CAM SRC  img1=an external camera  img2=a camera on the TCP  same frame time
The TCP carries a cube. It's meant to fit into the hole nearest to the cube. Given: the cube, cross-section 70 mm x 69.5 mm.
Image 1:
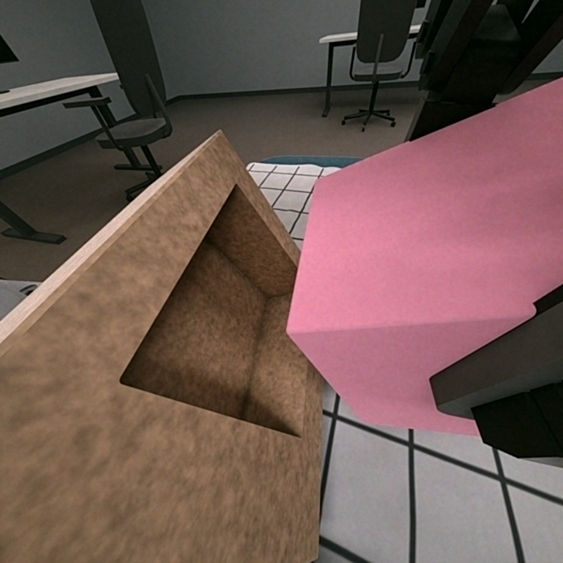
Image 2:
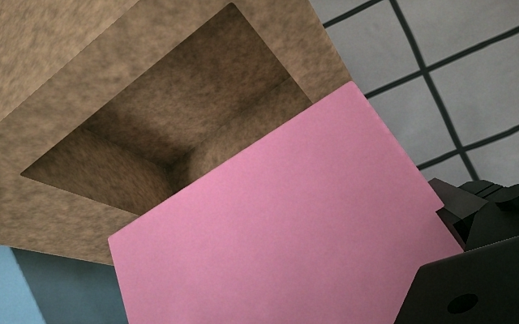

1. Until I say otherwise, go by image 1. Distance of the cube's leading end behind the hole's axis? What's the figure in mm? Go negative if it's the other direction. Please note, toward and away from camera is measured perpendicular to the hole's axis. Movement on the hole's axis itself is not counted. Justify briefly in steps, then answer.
Image 1: leading end at (337, 298), hole at (269, 310)
Image 2: leading end at (274, 200), hole at (201, 148)
Let g be the gap along the axis, d the offset away from image 1's camera, and s the offset downward in image 1
s ≈ 0.3 mm
In image 1 it looks 27.6 mm out along the axis: 0.83 g + 0.56 d = 27.6
In image 2 it looks 14.8 mm across the axis (right is positive): 0.87 d - 0.5 s = 14.8
Solving: g = 21.7 mm, d = 17.2 mm
So: 17.2

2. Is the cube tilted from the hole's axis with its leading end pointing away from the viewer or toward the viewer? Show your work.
If it were straight, the cube would be seen about 75° from end-on
It's seen about 77° from end-on
Its rear end leans 77 - 75 = 2° away from the viewer, so its leading end points toward the viewer
So: Toward

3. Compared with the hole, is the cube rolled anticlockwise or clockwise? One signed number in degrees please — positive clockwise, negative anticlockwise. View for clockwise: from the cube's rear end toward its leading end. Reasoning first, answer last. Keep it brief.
Across its leading end, its midline runs from (336, 393) to (338, 244)
Matched to the hole, that would run from (338, 395) to (337, 241)
So it's rolled about 4° clockwise
So: 4

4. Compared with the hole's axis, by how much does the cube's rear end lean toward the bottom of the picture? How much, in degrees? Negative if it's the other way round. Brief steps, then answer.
Leading end at (337, 298)
50 mm back along its center line: (507, 274)
If it were straight, that would be at (509, 267)
The difference has a component of 7.4 px toward the bottom of the picture
At about 3.54 px/mm, that's 7.4 / 3.54 = 2.1 mm
Its rear end leans asin(2.1 / 50) = 2° that way, so its leading end points toward the top of the picture
So: 2
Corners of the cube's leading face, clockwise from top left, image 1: (314, 179), (354, 288), (361, 423), (283, 332)
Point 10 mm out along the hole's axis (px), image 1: (292, 306)
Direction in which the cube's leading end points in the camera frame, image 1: [-0.88, 0.18, 0.45]
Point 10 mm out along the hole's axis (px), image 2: (211, 173)
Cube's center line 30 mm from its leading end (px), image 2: (320, 292)
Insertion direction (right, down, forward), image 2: [-0.37, -0.76, 0.53]
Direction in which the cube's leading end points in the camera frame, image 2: [-0.40, -0.78, 0.48]
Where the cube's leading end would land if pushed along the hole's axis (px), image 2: (249, 147)
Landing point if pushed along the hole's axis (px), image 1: (290, 307)
